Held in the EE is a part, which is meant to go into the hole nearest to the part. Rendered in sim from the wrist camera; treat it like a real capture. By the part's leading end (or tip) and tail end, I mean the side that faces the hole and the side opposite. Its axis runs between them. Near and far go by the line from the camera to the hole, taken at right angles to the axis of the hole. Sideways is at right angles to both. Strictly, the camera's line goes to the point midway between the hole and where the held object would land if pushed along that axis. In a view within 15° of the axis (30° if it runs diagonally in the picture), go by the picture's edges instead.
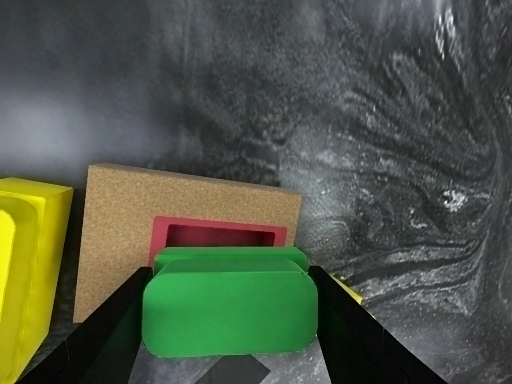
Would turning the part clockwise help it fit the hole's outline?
Yes.
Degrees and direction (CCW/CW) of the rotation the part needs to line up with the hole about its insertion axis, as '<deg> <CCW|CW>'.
6.8 CW
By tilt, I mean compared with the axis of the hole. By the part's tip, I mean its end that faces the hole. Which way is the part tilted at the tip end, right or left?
Right
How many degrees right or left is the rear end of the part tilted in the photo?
6.8° left.
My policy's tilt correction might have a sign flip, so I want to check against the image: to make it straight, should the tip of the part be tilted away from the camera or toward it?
The tip should be tilted toward the camera.
